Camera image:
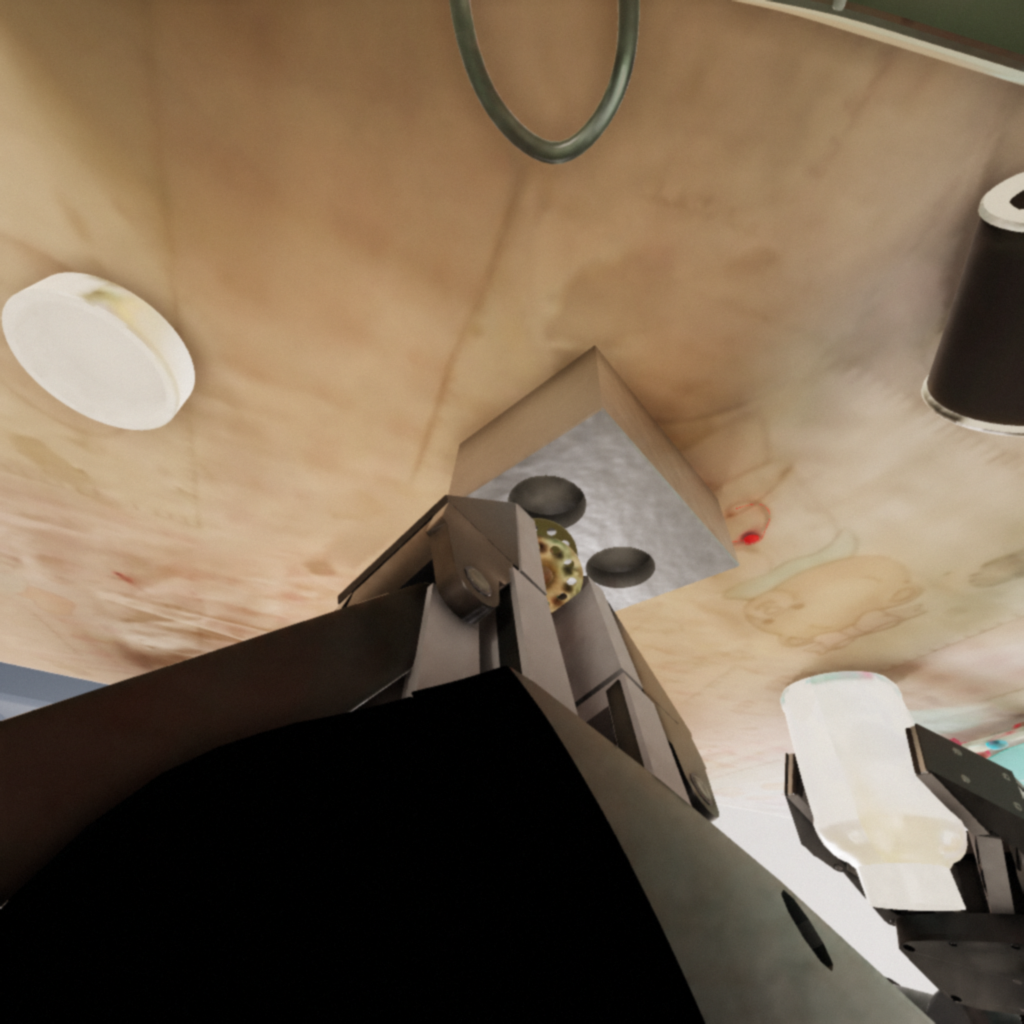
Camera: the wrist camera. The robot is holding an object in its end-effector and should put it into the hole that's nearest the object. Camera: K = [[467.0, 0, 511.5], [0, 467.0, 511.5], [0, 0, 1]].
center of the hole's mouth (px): (546, 504)
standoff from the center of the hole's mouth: 18.1 mm
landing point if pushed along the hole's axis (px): (539, 504)
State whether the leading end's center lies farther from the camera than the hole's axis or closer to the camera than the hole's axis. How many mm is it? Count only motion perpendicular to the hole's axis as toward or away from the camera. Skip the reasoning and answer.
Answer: 0.1 mm closer
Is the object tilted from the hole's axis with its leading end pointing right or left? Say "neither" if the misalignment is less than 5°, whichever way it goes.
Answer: neither
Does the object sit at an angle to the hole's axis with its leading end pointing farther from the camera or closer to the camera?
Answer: farther
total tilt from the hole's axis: 25.4°
